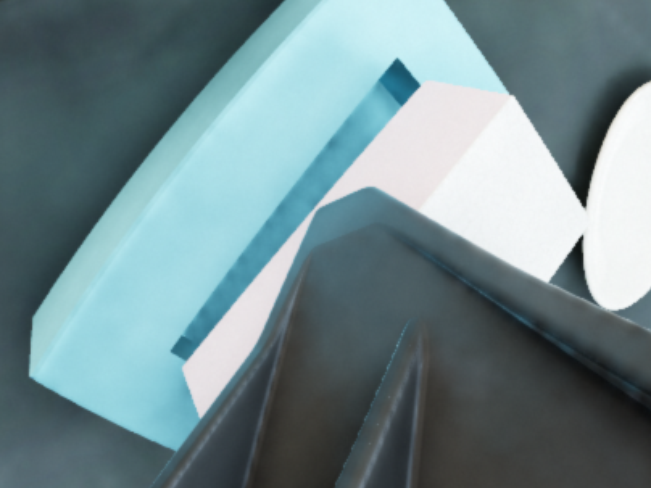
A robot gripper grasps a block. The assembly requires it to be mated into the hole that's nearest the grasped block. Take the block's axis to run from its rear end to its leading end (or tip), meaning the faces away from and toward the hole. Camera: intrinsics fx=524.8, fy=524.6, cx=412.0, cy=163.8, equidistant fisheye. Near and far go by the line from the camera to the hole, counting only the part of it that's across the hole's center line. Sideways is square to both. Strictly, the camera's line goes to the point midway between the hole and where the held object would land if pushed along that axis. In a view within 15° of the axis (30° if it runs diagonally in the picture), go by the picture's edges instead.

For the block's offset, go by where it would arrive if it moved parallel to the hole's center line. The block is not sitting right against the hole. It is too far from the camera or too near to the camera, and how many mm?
Too far from the camera, by 2.1 mm.

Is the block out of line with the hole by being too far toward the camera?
No

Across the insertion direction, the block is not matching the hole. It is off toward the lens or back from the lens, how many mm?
Back from the lens, 2.1 mm.

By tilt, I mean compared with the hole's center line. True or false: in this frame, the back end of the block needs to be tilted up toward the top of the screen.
True

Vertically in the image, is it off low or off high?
Low

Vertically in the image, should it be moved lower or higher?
Higher

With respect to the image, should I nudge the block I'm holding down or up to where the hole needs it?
up
